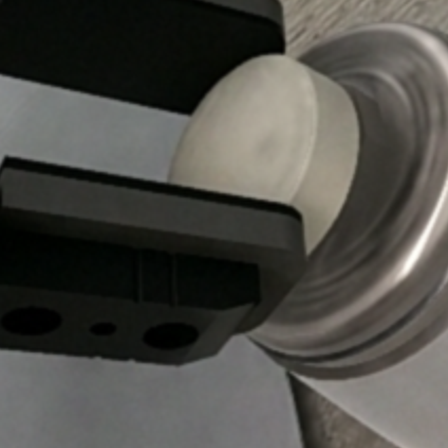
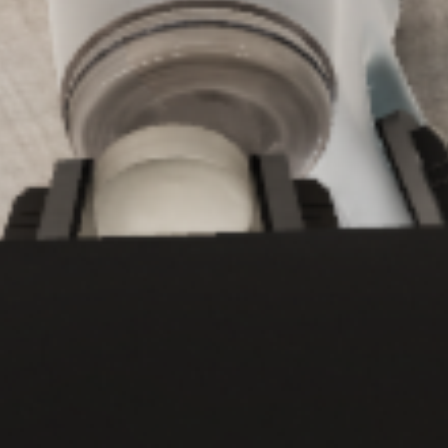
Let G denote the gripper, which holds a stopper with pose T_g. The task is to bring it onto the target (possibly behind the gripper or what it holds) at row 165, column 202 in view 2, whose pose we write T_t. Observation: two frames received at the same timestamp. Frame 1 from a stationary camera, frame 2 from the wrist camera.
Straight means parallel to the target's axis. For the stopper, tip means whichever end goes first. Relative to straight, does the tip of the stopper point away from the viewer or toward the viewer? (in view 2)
away

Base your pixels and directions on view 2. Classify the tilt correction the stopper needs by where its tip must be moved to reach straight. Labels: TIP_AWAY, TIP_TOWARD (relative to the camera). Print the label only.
TIP_TOWARD

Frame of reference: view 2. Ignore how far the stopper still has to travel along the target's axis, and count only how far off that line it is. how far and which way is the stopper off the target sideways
6 mm left

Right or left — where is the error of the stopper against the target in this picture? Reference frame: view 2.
Left
